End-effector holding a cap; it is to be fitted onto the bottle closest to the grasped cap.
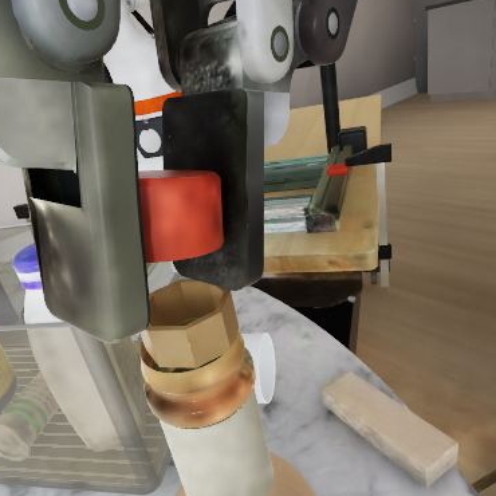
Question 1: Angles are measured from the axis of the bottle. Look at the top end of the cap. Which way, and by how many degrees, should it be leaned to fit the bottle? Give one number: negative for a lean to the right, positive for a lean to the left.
+12.9°

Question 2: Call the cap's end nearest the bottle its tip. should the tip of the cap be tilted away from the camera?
yes

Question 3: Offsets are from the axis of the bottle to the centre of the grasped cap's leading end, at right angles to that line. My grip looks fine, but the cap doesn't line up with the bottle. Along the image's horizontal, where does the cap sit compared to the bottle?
To the left of it.

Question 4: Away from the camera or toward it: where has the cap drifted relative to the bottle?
Toward it
